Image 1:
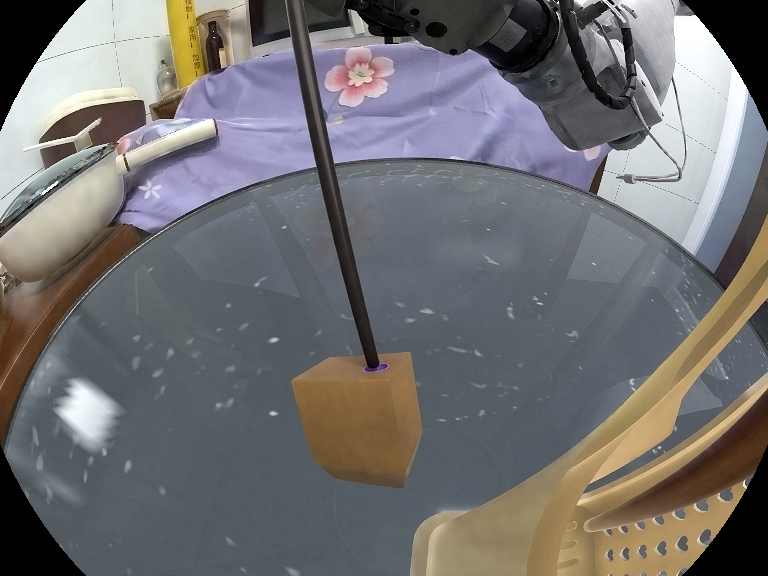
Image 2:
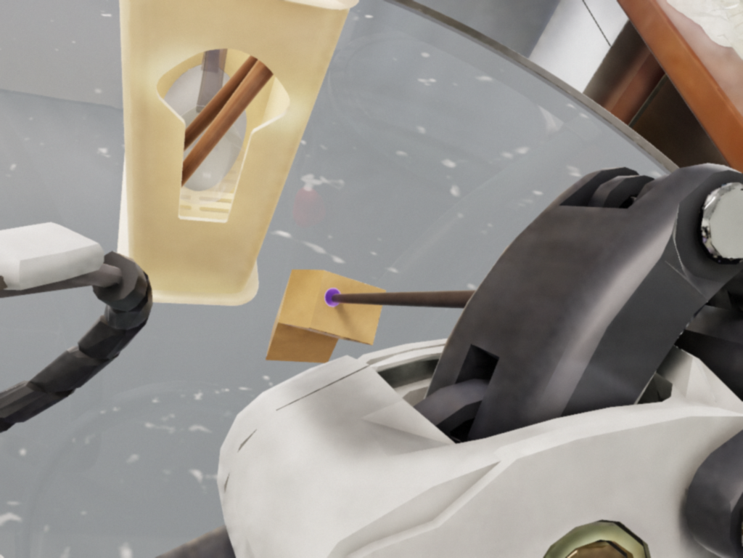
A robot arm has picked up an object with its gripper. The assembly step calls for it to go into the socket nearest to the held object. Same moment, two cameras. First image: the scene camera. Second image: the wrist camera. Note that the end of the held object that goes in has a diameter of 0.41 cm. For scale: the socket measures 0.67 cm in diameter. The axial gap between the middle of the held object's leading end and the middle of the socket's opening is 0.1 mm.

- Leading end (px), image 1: [374, 367]
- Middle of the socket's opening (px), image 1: [376, 367]
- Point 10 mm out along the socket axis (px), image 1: [369, 333]
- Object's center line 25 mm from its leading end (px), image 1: [351, 280]
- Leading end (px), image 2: [334, 298]
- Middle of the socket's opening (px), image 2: [332, 297]
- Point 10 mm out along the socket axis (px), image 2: [345, 298]
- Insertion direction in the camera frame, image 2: [-0.52, -0.02, 0.85]
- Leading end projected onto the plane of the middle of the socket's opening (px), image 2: [334, 298]
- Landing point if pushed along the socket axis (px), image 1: [374, 367]
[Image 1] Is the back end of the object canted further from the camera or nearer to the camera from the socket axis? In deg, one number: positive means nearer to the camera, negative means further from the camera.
2
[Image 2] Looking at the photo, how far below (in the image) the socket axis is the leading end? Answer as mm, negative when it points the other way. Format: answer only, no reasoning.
0.4
